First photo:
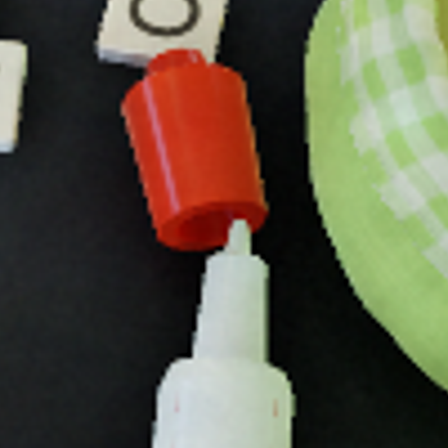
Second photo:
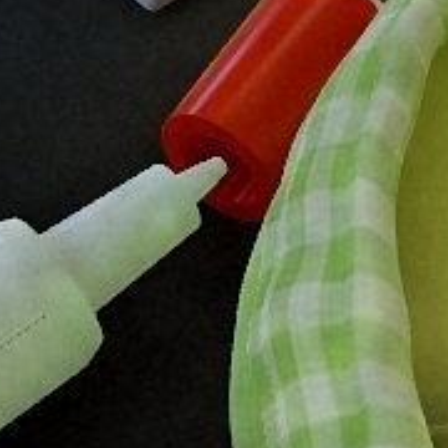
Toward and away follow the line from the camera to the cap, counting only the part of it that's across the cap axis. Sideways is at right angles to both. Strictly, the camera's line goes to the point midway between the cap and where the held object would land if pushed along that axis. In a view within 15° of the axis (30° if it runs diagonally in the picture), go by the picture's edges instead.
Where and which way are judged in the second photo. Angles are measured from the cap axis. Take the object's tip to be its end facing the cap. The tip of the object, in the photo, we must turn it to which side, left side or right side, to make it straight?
left
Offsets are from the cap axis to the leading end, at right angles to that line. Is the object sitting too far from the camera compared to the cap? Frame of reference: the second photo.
No
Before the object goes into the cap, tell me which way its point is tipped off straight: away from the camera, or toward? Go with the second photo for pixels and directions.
Toward
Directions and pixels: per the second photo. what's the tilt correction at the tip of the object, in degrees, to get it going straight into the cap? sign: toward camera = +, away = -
-9.9°
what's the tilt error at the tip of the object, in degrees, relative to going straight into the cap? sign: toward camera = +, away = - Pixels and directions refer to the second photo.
+9.9°
